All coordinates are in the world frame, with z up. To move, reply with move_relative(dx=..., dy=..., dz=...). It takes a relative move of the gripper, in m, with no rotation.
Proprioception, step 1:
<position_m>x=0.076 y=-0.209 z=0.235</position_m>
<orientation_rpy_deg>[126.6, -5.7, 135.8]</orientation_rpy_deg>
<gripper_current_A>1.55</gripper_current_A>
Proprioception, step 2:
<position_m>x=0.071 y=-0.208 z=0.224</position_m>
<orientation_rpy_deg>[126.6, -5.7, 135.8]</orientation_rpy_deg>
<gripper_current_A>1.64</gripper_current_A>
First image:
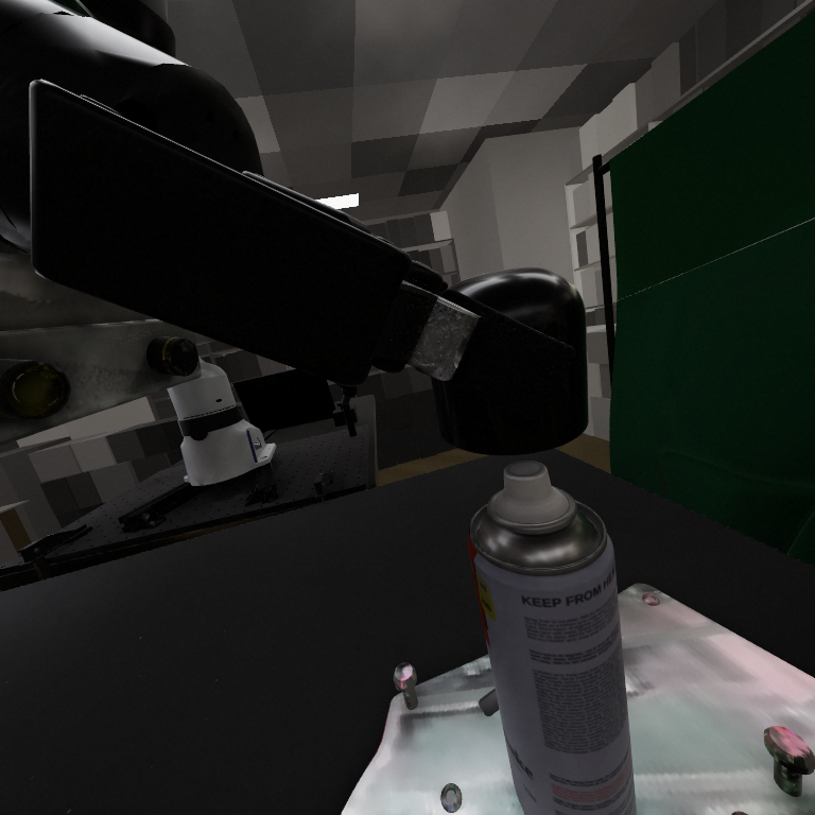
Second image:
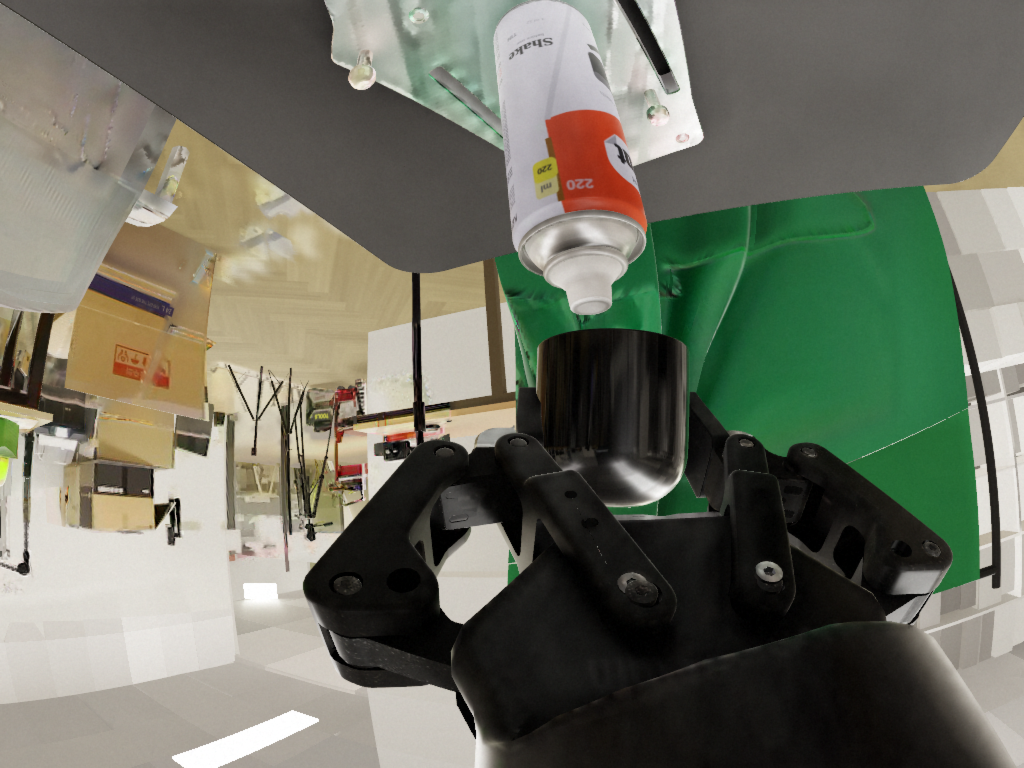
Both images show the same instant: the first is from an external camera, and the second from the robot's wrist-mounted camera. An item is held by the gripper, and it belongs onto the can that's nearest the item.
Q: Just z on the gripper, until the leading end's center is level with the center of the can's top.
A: move_relative(dx=0.000, dy=0.000, dz=-0.018)
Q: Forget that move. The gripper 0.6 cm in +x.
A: move_relative(dx=0.006, dy=0.000, dz=0.000)
